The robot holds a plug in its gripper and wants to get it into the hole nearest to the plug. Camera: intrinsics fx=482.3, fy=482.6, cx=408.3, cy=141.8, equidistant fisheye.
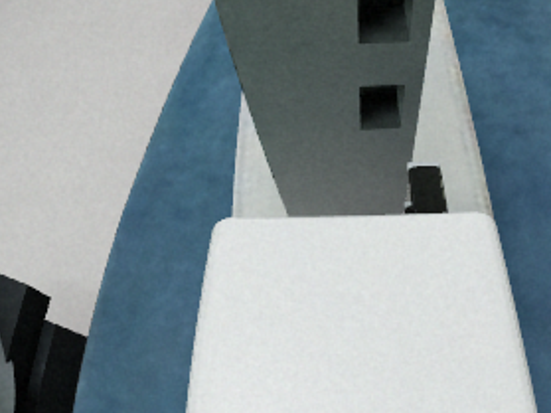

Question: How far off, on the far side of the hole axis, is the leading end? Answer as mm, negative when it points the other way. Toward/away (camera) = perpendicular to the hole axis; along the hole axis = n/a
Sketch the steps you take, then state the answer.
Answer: Leading end at x=420, y=183, hole at x=381, y=108
Gap along the axis ≈ 26.1 mm
Pushed straight in, it lands at x=408, y=86
Its miss has a component of 19.4 px closer to the camera
Scale that way ≈ 2.45 px/mm
Offset = 19.4 / 2.45 = 7.9 mm
=> -7.9
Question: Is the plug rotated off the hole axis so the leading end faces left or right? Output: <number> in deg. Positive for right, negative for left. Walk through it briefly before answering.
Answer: Leading end at x=420, y=183
30 mm back along its center line: x=438, y=314
If it were straight, that would be at x=439, y=324
The difference has a component of 1.0 px left
At about 5.55 px/mm, that's 1.0 / 5.55 = 0.2 mm
Its back end leans asin(0.2 / 30) = 0° that way
=> 0
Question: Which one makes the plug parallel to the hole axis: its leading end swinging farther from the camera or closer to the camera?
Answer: closer
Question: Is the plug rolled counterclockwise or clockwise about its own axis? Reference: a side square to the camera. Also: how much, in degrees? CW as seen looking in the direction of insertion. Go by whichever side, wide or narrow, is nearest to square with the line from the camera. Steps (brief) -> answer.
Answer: Across its leading end, its midline runs from x=405, y=184 to x=436, y=183
Square to the camera, that would run from x=405, y=185 to x=436, y=181
So it's rolled about 9° clockwise
=> 9 degrees clockwise
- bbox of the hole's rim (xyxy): [359, 84, 405, 130]
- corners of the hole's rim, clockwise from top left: x=359, y=86, x=405, y=84, x=400, y=128, x=360, y=130
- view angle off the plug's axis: 50 degrees
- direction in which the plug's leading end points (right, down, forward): [-0.09, -0.71, 0.70]
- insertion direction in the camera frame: [-0.10, -0.85, 0.52]
